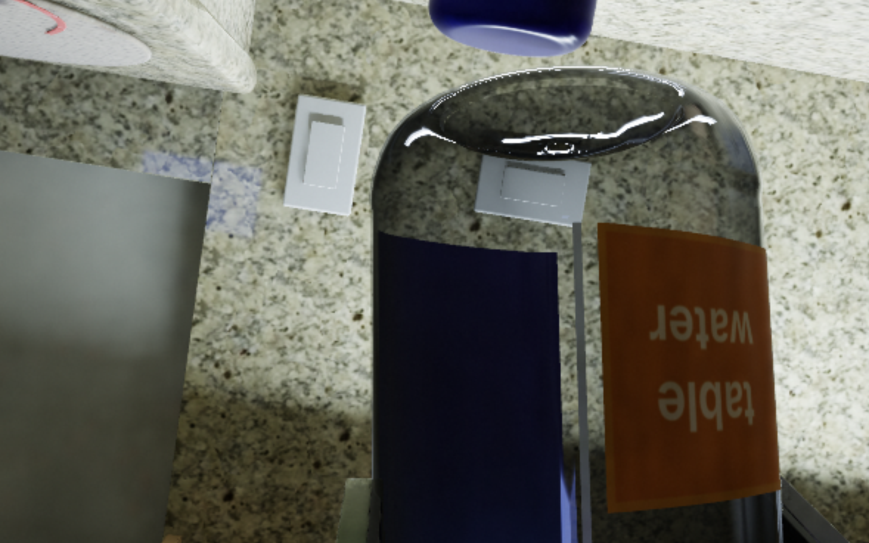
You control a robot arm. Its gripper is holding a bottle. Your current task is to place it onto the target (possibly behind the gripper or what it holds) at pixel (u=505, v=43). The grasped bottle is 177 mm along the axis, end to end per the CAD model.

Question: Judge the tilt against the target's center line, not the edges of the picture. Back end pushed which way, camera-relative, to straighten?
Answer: Away from the camera.

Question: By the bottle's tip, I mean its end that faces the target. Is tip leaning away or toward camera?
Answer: away

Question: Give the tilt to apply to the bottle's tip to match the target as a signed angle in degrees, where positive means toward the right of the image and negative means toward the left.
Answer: +10°

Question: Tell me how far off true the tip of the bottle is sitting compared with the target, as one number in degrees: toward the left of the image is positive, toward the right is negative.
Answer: 10°

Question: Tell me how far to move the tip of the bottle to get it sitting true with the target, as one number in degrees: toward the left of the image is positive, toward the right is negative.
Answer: -10°

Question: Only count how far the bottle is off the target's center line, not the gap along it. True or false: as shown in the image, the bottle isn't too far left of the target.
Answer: True

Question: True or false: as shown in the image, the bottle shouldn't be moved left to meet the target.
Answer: False
